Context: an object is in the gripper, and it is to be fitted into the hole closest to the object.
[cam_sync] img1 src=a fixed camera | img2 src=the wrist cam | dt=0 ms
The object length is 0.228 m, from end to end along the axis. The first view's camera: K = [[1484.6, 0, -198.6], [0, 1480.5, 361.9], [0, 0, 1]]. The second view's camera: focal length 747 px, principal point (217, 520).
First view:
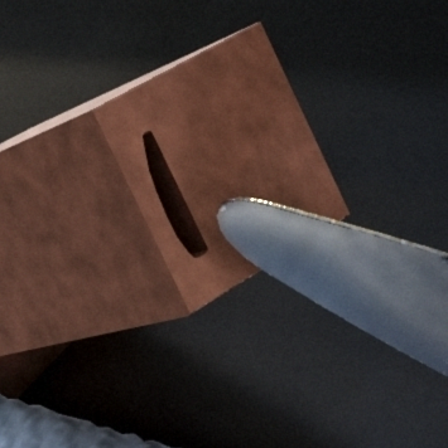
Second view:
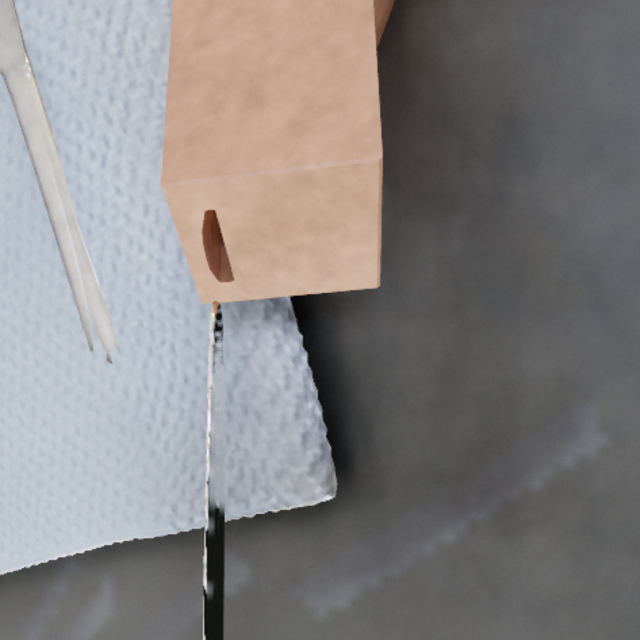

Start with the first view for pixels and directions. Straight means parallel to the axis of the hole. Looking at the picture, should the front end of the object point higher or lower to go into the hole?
lower
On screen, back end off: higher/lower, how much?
Lower, 31°
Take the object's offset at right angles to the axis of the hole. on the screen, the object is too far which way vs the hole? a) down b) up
a
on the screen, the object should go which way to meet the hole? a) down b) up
b
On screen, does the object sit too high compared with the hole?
No
